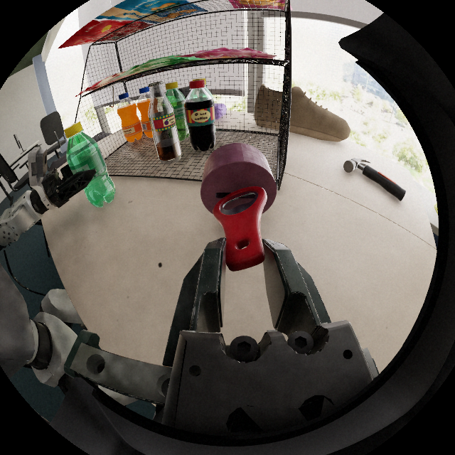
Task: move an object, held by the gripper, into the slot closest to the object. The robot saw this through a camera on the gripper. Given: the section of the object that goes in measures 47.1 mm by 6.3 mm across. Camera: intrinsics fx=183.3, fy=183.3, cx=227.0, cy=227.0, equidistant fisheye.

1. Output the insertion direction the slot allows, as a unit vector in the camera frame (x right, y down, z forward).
[-0.02, -0.75, 0.66]
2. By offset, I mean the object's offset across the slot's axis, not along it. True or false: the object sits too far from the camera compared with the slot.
False
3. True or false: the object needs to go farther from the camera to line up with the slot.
True
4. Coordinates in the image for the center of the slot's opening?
[239, 195]
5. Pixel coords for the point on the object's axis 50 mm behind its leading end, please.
[241, 217]
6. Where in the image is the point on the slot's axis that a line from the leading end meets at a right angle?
[239, 200]
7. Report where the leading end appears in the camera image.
[238, 192]
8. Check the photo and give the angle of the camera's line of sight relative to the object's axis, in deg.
21°
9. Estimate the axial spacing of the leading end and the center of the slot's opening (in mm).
8 mm
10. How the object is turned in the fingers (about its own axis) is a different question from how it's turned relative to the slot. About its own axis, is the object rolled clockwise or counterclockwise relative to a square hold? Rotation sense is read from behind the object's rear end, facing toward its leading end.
counterclockwise
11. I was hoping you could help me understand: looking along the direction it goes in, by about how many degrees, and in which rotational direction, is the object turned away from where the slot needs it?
25° counterclockwise
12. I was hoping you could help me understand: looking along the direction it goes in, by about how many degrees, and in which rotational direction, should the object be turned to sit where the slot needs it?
25° clockwise
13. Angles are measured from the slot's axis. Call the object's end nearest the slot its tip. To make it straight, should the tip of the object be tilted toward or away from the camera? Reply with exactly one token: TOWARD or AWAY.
TOWARD
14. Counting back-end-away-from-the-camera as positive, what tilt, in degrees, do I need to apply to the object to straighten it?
17 degrees
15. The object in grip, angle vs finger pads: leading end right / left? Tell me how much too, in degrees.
0°
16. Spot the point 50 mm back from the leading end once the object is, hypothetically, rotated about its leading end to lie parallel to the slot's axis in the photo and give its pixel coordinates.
[241, 233]
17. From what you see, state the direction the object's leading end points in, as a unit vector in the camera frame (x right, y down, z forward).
[0.01, -0.54, 0.84]
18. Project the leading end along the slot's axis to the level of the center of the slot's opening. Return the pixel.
[237, 187]
